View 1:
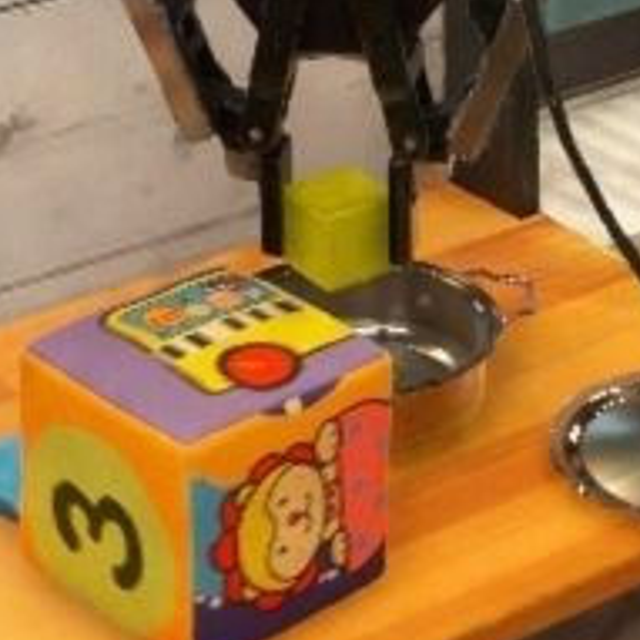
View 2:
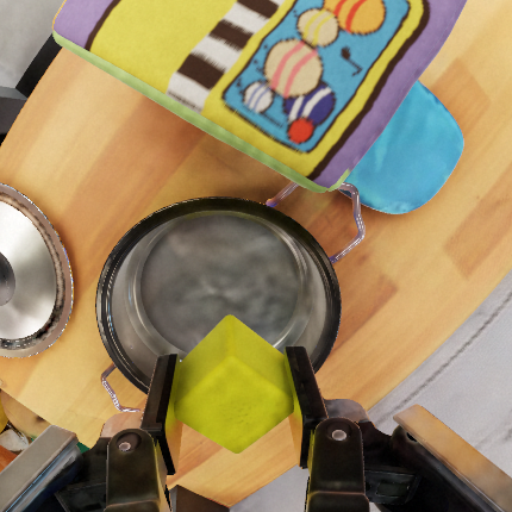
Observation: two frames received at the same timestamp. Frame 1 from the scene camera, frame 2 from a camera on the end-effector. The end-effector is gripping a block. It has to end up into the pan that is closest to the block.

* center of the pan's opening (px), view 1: (352, 321)
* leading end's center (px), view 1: (340, 266)
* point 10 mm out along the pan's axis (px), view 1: (352, 294)
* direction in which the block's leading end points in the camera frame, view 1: [0.03, 0.91, 0.42]
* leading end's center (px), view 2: (232, 360)
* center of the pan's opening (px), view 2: (217, 323)
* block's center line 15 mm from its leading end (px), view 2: (233, 385)
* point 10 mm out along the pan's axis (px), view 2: (217, 336)
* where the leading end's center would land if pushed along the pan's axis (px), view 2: (231, 336)
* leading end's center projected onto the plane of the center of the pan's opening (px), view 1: (341, 311)
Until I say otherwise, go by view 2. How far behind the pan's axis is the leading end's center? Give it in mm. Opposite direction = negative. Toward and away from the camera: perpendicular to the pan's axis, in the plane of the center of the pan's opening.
6.1
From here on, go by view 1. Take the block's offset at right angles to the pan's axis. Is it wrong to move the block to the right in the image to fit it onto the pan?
No
